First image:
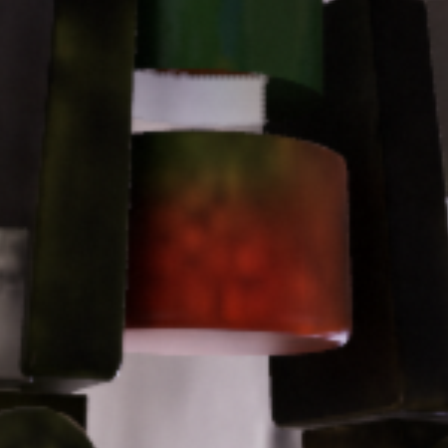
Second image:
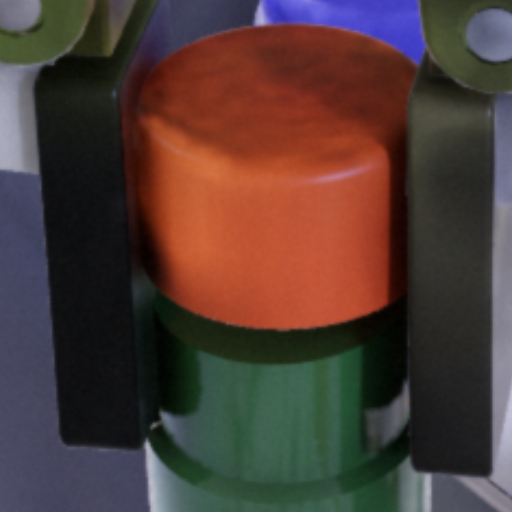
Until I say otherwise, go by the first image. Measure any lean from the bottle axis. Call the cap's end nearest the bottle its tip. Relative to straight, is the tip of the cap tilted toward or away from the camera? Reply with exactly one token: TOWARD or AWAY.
AWAY
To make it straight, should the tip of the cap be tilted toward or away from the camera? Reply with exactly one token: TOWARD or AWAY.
TOWARD
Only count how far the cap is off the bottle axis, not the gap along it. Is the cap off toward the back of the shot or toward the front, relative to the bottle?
Toward the back
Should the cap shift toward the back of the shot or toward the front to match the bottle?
Toward the front
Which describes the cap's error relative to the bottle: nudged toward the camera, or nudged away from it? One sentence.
It's nudged away from the camera.
